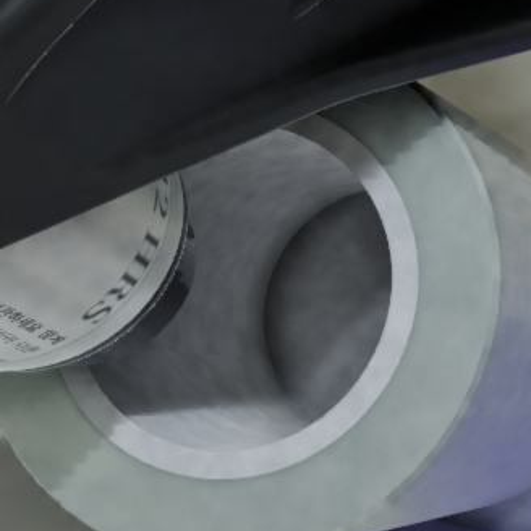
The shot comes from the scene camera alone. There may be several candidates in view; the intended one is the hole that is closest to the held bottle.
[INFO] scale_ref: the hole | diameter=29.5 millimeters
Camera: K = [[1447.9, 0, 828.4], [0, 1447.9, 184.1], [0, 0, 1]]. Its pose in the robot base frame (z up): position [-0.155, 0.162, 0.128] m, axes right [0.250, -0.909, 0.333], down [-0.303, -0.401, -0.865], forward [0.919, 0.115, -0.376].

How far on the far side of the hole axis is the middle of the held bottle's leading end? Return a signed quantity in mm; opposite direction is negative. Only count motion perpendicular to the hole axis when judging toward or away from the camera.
11

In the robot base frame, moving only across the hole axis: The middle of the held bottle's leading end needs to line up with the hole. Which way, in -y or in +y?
-y

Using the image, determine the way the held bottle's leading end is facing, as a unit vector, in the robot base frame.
[0.75, 0.00, -0.67]

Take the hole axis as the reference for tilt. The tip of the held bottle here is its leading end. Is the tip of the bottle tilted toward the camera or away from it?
away

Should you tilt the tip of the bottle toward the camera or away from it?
toward

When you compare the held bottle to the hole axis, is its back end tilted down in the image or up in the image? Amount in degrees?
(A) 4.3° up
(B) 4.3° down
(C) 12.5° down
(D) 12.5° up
D

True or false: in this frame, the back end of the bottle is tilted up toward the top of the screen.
True

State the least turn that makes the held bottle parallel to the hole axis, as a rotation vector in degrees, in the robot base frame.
[0, -13, 0]
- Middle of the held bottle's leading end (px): [94, 267]
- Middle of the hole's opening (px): [231, 285]
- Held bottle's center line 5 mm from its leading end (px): [68, 250]
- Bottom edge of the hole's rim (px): [194, 449]
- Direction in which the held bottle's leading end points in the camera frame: [-0.04, 0.35, 0.94]
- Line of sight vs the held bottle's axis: 29.5°
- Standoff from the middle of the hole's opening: 4 mm
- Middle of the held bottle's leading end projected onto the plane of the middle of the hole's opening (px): [117, 271]
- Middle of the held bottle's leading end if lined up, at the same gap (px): [211, 282]
